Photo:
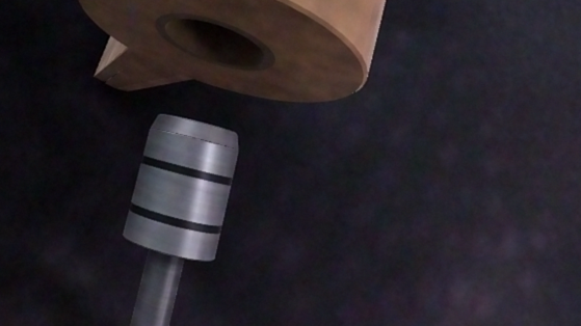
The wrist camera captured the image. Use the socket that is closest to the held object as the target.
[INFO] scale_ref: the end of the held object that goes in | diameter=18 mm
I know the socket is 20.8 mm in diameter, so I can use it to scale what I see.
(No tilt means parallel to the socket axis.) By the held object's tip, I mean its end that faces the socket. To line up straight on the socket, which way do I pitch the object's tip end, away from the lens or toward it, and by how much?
Away from the lens, 9°
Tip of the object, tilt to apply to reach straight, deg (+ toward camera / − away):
-9°
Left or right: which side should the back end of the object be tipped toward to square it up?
Left
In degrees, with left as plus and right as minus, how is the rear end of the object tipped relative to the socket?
-5°
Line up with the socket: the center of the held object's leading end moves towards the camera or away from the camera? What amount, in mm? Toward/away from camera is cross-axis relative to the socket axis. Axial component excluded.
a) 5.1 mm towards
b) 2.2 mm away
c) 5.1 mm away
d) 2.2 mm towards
a
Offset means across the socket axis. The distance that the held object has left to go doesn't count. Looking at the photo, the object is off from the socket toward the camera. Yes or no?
No
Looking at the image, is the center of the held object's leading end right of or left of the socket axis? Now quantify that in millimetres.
2.1 mm right
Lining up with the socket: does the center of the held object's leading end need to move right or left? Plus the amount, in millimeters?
2.1 mm left
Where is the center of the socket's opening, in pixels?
[214, 43]
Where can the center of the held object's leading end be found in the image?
[197, 123]
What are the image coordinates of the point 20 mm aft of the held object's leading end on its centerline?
[173, 225]
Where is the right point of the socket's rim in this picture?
[263, 60]
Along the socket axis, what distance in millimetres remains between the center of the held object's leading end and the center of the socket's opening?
15.3 mm
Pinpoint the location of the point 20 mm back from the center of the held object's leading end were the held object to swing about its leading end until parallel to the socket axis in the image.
[164, 223]
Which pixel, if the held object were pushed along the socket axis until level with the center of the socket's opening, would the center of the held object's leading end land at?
[220, 54]
